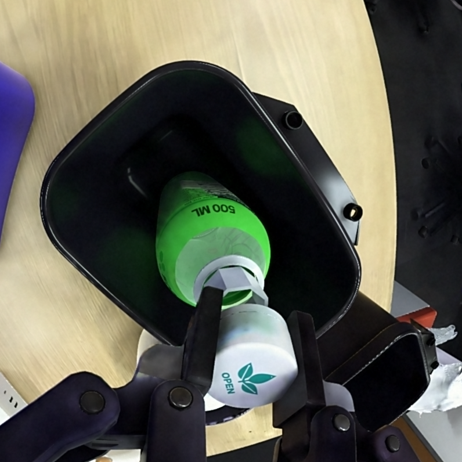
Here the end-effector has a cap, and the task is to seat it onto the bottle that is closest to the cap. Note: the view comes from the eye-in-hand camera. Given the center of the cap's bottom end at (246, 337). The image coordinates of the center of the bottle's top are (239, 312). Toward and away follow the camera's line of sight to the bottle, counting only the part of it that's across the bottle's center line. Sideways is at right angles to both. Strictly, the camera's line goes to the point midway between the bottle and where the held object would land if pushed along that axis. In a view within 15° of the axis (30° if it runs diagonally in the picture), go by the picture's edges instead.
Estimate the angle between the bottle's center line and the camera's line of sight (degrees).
37°
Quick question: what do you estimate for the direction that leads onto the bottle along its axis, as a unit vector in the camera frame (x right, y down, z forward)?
[-0.18, -0.34, 0.93]
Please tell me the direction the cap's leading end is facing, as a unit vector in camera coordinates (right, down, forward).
[0.03, -0.34, 0.94]
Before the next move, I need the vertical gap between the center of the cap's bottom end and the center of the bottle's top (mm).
12.3 mm
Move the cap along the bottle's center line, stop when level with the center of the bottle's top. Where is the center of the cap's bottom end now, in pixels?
(238, 318)
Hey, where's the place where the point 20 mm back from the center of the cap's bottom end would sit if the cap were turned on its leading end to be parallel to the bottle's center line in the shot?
(263, 377)
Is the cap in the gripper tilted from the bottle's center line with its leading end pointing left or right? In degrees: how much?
Right, 11°
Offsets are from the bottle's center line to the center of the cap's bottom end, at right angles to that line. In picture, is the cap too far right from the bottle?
No
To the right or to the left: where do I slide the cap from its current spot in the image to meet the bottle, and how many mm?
To the right, 1.4 mm
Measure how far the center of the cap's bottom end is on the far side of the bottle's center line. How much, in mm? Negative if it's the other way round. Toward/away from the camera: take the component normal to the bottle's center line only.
2.4
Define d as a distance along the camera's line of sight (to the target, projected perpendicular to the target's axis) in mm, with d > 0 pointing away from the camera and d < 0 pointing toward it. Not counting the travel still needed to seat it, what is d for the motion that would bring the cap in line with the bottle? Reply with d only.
-2.4
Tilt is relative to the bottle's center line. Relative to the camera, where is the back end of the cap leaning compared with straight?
Toward the camera
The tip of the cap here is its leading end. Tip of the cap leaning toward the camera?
No
